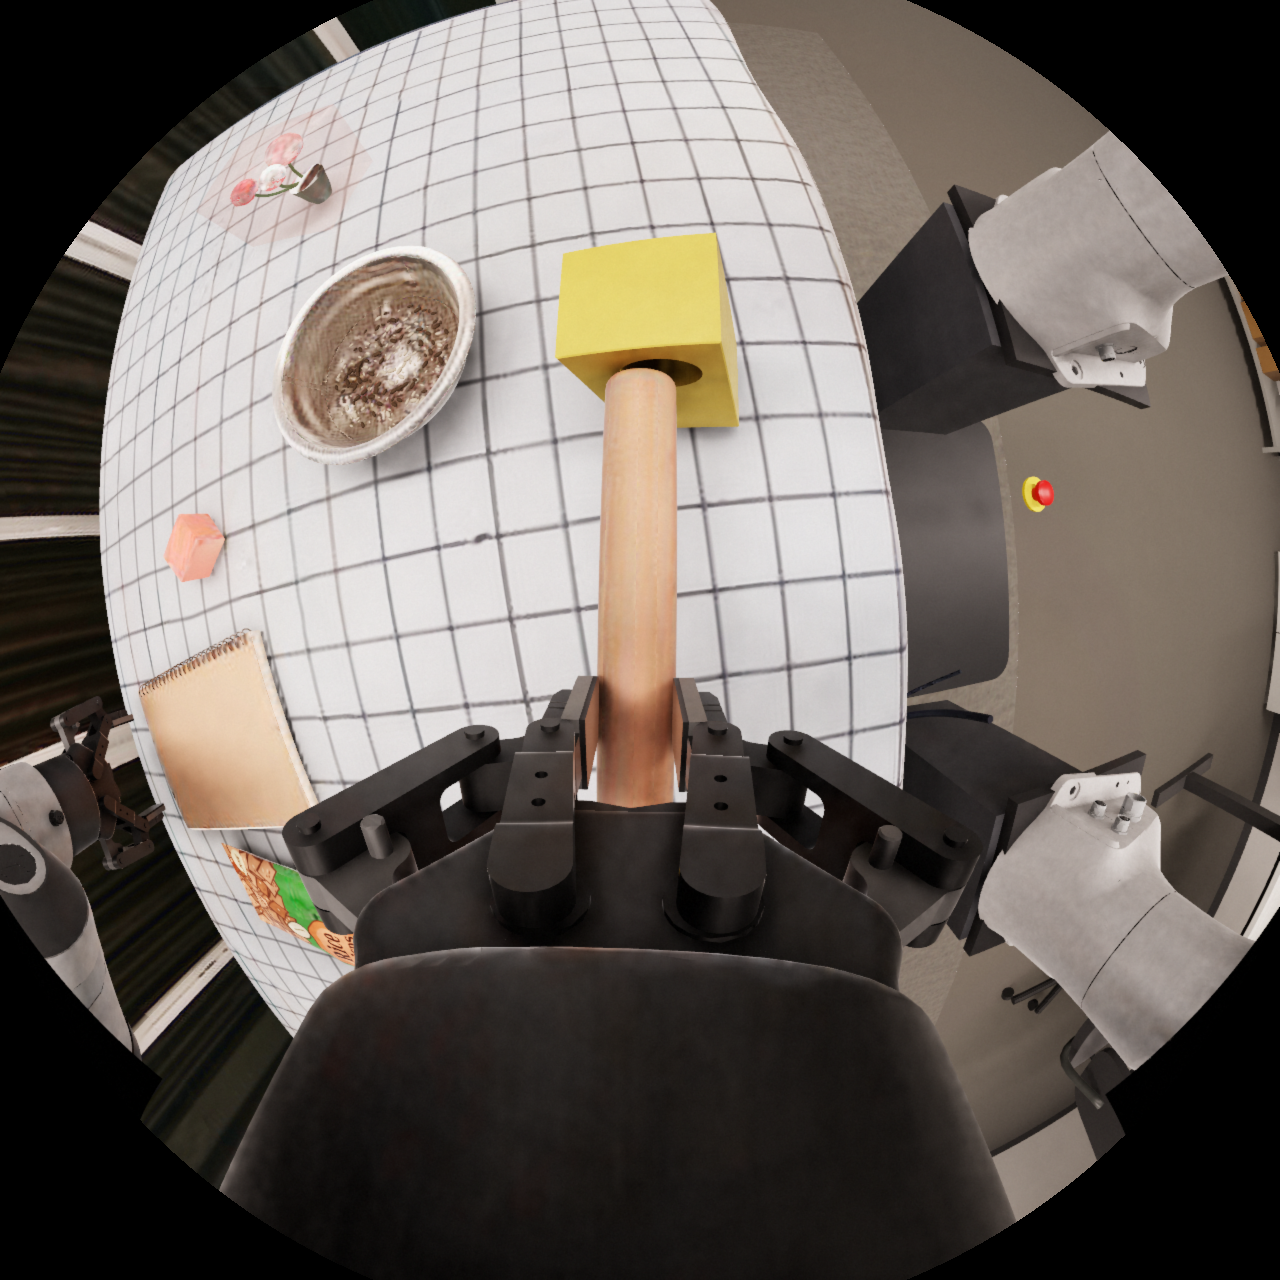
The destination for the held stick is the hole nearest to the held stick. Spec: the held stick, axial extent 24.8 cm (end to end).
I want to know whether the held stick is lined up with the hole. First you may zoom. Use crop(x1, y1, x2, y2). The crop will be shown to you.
crop(510, 310, 820, 620)
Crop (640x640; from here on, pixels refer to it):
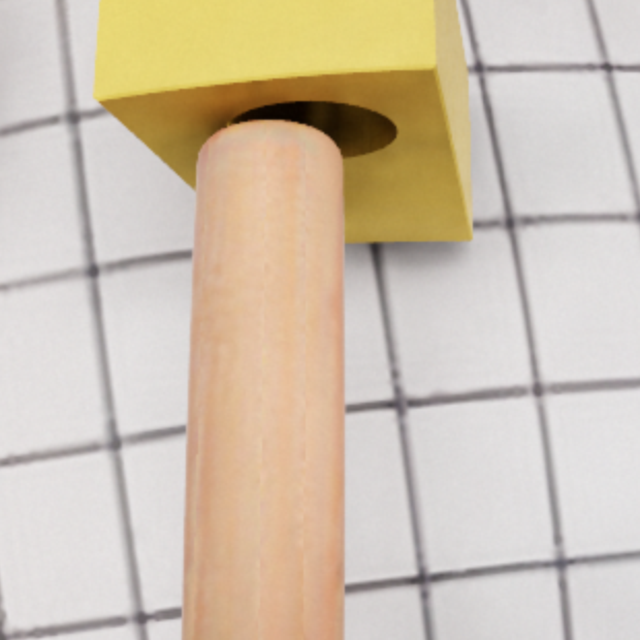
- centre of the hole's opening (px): (310, 132)
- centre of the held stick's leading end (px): (269, 148)
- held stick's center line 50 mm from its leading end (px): (265, 390)
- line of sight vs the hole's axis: 67 degrees
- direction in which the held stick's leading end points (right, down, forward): [0.01, -1.00, 0.03]
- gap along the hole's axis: 3.7 mm
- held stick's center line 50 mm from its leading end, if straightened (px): (265, 402)
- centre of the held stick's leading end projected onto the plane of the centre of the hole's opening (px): (269, 130)
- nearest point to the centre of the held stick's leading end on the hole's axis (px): (310, 149)
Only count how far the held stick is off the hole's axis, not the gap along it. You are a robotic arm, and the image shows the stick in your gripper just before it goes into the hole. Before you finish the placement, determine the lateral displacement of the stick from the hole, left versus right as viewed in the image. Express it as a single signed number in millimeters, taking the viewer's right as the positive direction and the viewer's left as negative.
-7.8 mm
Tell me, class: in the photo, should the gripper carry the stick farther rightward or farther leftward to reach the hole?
It should carry it farther rightward.
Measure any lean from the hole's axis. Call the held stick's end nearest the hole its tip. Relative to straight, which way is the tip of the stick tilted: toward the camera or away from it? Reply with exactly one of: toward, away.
away
